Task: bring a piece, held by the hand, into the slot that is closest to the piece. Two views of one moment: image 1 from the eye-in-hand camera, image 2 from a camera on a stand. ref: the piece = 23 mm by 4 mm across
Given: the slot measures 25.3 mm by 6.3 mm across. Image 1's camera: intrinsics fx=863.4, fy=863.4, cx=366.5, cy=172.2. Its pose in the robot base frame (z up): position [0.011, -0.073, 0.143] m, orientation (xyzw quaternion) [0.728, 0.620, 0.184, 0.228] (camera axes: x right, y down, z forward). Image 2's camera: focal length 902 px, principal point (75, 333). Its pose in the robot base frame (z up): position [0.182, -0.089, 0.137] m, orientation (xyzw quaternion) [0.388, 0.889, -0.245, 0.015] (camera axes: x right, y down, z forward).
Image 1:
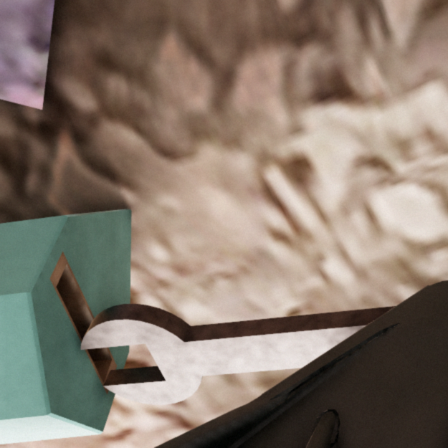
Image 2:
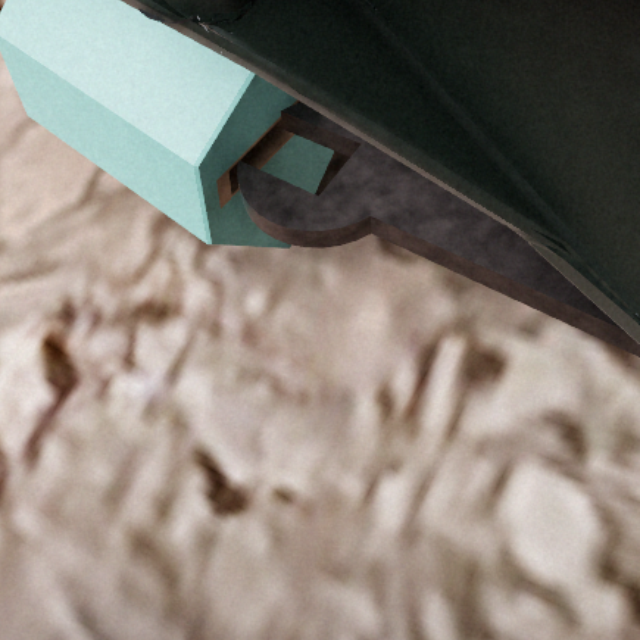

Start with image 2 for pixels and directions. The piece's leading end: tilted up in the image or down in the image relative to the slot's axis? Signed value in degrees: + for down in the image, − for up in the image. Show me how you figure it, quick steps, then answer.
Leading end at (261, 144)
30 mm back along its center line: (454, 228)
If it were straight, that would be at (440, 256)
The difference has a component of 31.6 px up in the image
At about 8.15 px/mm, that's 31.6 / 8.15 = 3.9 mm
Its rear end leans asin(3.9 / 30) = 7° that way, so its leading end points down in the image
=> 7
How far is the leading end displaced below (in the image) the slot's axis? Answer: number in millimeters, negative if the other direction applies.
4.0
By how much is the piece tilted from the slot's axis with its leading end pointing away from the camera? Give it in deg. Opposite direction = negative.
3
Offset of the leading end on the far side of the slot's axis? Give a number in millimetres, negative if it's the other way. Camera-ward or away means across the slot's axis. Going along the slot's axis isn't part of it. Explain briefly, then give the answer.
Image 2: leading end at (261, 144), slot at (287, 126)
Image 1: leading end at (96, 360), slot at (85, 325)
Let g be the gap along the axis, d the offset away from image 2's camera, and s the offset downward in image 2
s ≈ 4.0 mm
In image 2 it looks -1.7 mm out along the axis: 0.92 g + 0.4 d - 0.01 s = -1.7
In image 1 it looks 6.7 mm across the axis (down is positive): -0.95 d + 0.33 s = 6.7
Solving: g = 0.7 mm, d = -5.7 mm
=> -5.7
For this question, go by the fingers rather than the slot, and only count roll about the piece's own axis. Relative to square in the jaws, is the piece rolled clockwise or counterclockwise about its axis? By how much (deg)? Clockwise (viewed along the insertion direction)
clockwise, 1°
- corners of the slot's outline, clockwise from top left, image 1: (66, 264), (112, 359), (103, 383), (56, 287)
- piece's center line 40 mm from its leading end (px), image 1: (294, 342)
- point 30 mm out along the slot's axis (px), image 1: (240, 307)
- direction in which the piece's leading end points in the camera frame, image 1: [-0.96, 0.13, 0.24]
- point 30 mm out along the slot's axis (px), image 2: (462, 232)
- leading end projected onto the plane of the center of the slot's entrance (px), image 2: (257, 142)
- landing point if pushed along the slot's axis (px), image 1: (92, 360)
